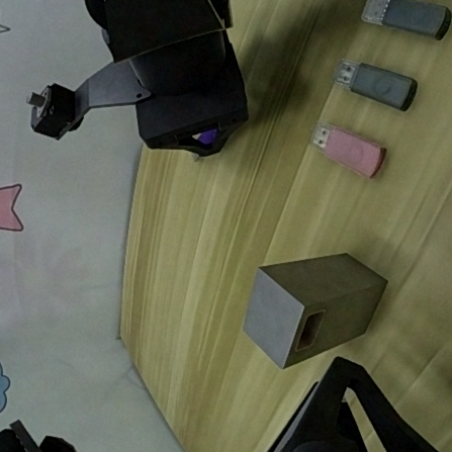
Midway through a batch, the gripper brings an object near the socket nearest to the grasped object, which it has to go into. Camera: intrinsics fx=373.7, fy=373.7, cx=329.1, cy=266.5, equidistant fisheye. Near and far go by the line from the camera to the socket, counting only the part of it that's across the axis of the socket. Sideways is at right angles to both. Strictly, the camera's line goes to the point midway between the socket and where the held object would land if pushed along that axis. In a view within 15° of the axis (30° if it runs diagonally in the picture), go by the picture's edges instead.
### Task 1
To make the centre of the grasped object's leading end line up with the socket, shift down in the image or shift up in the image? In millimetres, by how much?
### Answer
4.6 mm up
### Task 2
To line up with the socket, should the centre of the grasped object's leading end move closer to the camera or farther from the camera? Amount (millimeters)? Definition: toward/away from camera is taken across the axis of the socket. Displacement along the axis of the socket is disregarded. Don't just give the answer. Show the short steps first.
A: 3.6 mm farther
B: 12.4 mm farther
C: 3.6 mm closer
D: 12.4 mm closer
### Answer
Leading end at (335, 366), socket at (310, 330)
Gap along the axis ≈ 16.0 mm
Pushed straight in, it lands at (312, 346)
Its miss has a component of 11.8 px farther from the camera
Scale that way ≈ 0.95 px/mm
Offset = 11.8 / 0.95 = 12.4 mm
Answer: D
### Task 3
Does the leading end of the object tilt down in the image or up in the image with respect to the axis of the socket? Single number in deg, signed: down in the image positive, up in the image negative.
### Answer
-15
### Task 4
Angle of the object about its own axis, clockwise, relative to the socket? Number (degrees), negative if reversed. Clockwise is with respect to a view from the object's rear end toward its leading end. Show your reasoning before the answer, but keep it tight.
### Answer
Across its leading end, its midline runs from (327, 377) to (345, 354)
Matched to the socket, that would run from (329, 377) to (342, 354)
So it's rolled about 9° clockwise
Answer: +9
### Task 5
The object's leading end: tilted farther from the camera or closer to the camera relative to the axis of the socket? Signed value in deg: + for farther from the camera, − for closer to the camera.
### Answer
+9
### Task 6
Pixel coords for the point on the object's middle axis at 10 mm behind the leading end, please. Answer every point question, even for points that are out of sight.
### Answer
(345, 382)
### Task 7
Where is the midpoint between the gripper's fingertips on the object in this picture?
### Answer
(337, 375)
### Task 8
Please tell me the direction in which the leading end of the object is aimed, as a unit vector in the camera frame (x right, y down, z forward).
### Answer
[-0.44, -0.60, 0.67]
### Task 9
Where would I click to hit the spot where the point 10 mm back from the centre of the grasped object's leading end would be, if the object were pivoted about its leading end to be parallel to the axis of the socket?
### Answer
(351, 379)
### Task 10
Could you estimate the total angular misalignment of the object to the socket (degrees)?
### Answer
18
